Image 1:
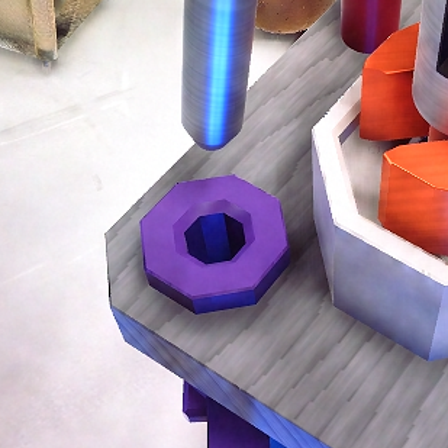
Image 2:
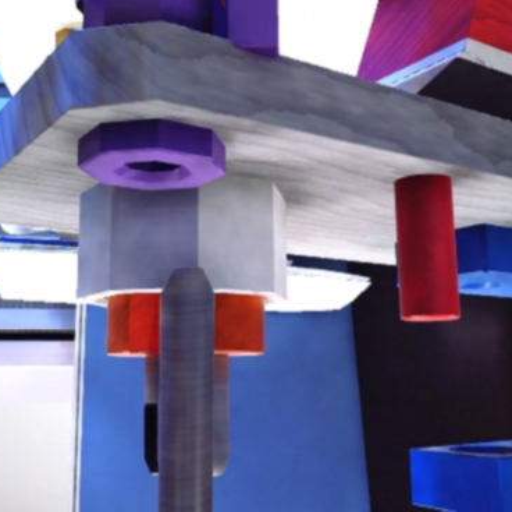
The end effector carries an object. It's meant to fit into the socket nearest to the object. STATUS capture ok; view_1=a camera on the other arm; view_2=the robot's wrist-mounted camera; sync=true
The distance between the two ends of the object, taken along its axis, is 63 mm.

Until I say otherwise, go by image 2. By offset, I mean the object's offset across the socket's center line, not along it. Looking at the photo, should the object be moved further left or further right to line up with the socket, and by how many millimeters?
Further left, 4.8 mm
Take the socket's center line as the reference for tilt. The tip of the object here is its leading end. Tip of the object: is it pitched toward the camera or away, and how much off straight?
Toward, 9°
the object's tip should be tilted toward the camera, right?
no
